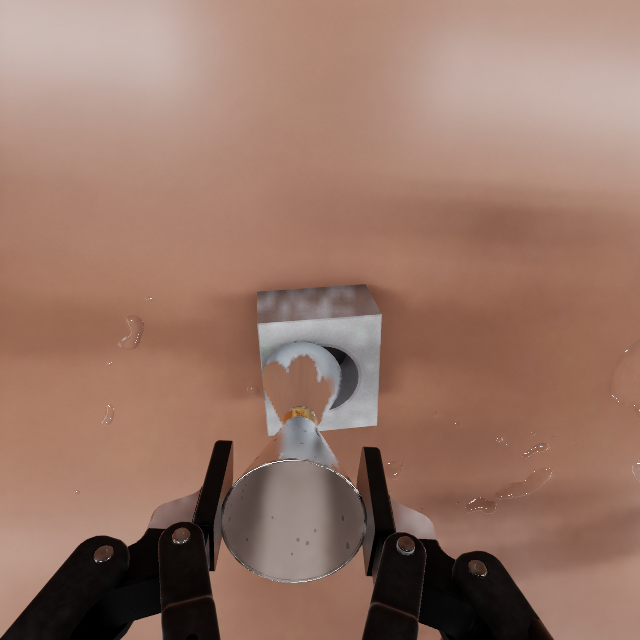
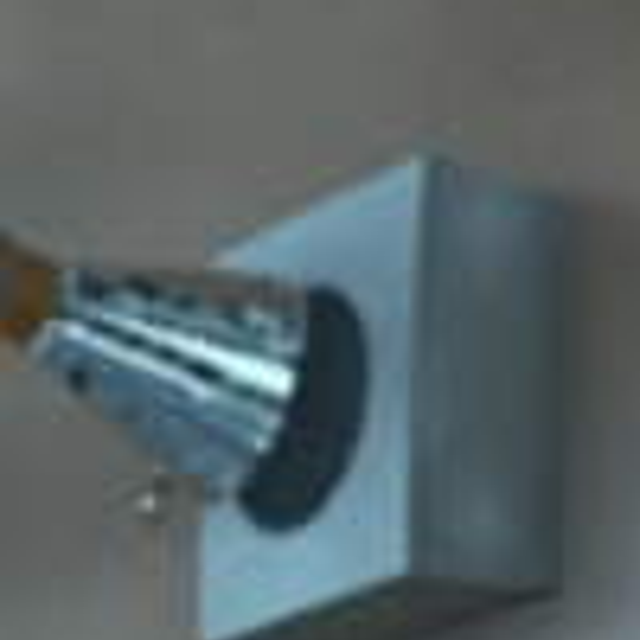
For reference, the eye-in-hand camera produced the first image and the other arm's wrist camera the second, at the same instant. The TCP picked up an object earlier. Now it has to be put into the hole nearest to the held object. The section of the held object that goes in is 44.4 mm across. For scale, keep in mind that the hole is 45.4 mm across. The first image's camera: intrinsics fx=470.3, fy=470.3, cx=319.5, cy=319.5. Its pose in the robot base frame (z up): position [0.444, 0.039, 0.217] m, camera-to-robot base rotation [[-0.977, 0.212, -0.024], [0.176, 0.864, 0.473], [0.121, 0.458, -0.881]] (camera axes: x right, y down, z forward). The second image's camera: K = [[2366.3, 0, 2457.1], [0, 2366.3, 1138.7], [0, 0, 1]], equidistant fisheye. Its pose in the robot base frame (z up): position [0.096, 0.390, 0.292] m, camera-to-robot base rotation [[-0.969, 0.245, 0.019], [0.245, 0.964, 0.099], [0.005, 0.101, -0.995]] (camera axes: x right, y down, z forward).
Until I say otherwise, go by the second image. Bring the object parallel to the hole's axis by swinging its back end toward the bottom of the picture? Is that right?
Yes
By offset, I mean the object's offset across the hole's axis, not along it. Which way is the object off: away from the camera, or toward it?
away
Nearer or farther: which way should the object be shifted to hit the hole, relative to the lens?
Nearer
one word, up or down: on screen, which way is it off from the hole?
up
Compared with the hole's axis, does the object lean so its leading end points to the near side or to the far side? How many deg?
Near side, 10°
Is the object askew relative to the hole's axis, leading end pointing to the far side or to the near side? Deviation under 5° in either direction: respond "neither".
Near side
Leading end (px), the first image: (302, 379)
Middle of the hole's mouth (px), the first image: (319, 380)
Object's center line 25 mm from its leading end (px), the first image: (301, 399)
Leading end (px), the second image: (243, 389)
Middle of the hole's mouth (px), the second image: (296, 410)
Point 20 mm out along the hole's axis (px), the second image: (219, 396)
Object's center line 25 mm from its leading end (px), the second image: (143, 348)
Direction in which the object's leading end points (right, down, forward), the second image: [0.12, 0.09, 0.99]
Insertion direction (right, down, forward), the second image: [-0.01, -0.10, 0.99]
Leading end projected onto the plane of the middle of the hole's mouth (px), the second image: (266, 394)
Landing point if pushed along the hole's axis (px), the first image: (301, 373)
